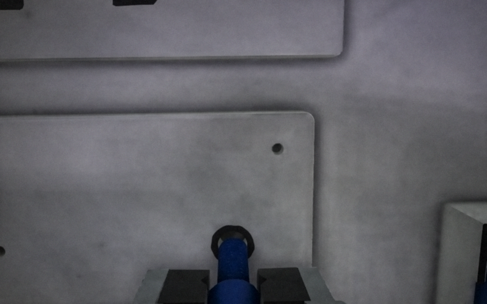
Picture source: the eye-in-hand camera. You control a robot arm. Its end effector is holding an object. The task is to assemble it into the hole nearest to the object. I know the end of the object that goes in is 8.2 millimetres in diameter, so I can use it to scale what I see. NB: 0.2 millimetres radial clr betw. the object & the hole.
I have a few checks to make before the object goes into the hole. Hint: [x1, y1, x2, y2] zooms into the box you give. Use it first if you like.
[170, 174, 300, 304]
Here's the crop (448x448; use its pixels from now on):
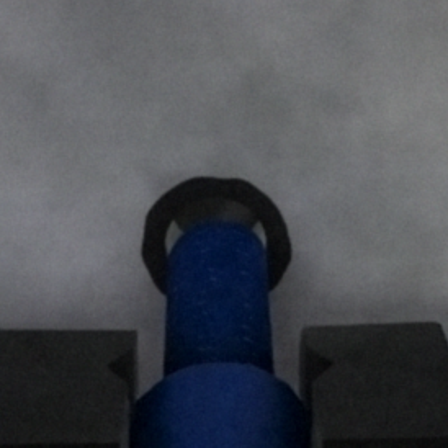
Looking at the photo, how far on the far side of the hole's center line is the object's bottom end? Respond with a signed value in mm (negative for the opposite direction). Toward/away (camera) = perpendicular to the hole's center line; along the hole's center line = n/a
-0.5
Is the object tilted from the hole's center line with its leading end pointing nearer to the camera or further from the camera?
Nearer
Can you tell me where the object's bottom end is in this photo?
(217, 257)
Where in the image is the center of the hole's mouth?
(215, 245)
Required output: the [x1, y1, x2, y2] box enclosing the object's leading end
[168, 215, 266, 297]
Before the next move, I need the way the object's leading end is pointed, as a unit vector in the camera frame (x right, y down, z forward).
[-0.04, -0.36, 0.93]
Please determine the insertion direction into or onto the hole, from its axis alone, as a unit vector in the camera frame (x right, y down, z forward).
[-0.02, -0.17, 0.99]
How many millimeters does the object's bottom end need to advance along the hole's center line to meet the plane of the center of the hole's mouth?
3.3 mm
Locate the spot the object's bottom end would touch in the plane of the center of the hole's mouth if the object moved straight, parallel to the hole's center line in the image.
(217, 240)
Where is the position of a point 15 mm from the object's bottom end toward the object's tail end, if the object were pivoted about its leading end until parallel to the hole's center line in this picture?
(216, 347)
